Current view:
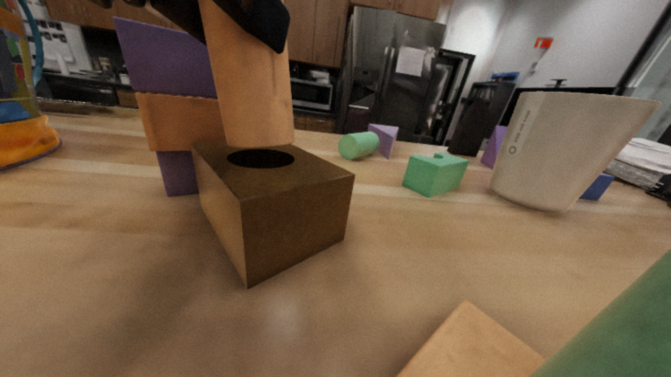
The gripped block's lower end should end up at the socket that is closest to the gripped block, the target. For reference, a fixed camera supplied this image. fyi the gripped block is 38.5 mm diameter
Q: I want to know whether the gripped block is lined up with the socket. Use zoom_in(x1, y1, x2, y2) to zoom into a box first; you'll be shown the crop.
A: zoom_in(130, 0, 430, 300)
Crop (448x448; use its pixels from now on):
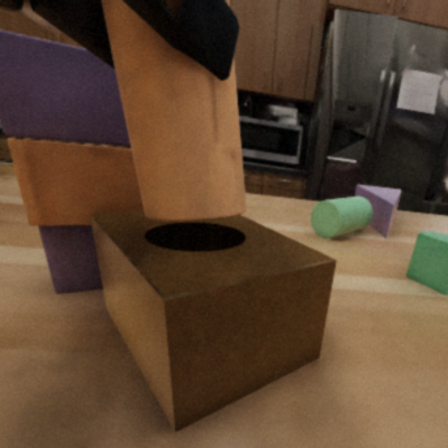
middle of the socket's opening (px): (197, 235)
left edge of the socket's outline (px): (144, 233)
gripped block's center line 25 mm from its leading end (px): (189, 145)
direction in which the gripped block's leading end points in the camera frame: [0.01, 0.93, 0.37]
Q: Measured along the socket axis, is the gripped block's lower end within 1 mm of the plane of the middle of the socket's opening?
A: no
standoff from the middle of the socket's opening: 9.3 mm
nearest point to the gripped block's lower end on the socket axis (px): (197, 212)
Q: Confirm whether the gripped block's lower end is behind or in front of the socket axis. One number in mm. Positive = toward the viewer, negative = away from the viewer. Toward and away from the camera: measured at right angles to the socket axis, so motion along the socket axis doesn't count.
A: -0.1
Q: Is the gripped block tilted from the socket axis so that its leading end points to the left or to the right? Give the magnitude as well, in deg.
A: 6° right
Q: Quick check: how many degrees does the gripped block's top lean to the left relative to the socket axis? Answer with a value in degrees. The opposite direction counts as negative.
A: +6
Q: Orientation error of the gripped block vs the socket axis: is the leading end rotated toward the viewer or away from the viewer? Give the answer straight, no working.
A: toward
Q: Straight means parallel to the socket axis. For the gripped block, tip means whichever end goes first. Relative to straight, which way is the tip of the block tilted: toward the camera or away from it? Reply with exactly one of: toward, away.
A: toward
